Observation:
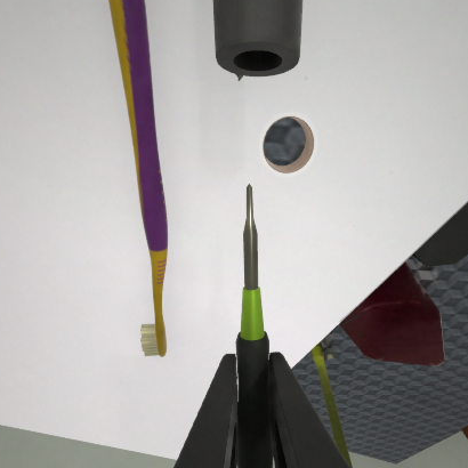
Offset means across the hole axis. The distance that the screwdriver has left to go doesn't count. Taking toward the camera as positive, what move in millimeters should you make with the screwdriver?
-4.6 mm

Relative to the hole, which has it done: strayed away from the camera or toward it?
toward

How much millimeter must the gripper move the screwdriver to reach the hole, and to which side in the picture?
2.0 mm to the right

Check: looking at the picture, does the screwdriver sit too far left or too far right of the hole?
Too far left

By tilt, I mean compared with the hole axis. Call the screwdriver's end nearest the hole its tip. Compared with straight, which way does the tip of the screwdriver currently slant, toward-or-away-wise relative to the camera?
Away from the camera
